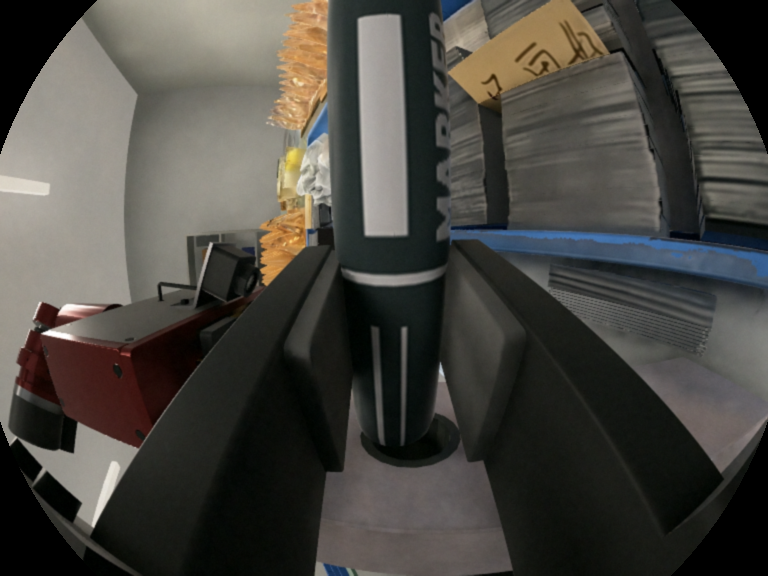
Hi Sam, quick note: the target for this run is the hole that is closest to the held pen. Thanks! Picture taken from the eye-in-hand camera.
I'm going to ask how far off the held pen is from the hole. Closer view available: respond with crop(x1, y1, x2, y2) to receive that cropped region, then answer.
crop(70, 80, 520, 530)
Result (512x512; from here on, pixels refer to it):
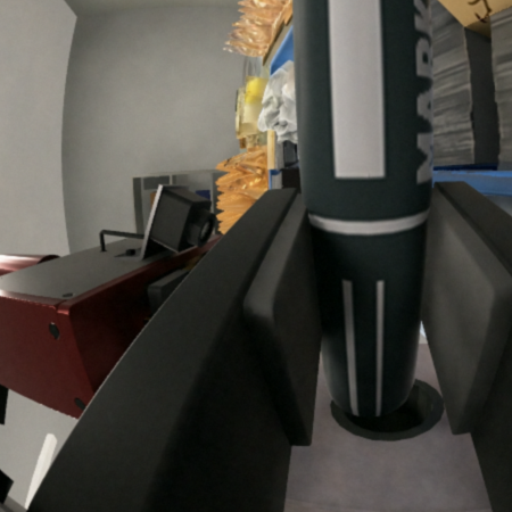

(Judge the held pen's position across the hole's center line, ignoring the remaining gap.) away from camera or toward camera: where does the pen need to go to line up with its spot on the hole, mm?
toward camera, 1.7 mm

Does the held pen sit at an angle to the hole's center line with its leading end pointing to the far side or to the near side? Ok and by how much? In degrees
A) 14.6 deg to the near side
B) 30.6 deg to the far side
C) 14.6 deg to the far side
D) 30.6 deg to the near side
C

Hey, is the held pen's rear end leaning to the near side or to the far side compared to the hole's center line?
near side

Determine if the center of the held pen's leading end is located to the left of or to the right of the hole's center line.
left

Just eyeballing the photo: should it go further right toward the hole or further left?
It should go further right.
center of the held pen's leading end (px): [369, 385]
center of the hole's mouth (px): [387, 403]
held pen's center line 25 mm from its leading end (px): [368, 306]
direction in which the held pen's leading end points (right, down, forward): [0.03, 0.93, 0.37]
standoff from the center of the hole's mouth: 4.7 mm
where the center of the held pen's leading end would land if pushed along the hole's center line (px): [369, 399]
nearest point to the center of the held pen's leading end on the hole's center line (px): [387, 388]
